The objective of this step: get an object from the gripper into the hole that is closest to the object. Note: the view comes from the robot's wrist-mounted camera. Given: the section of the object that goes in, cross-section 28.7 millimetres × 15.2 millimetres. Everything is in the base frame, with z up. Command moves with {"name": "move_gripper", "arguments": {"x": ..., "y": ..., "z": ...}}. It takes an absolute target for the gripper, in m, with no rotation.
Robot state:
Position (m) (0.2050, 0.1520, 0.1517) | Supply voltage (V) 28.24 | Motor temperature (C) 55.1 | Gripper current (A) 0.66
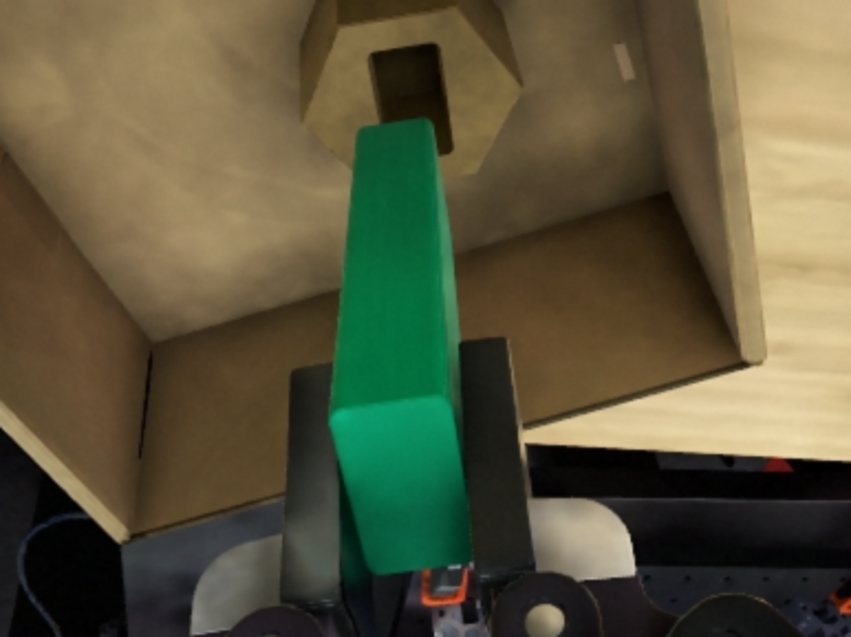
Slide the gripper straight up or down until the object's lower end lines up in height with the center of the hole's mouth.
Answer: {"name": "move_gripper", "arguments": {"x": 0.2050, "y": 0.1520, "z": 0.1223}}
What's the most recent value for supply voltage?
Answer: 28.24 V
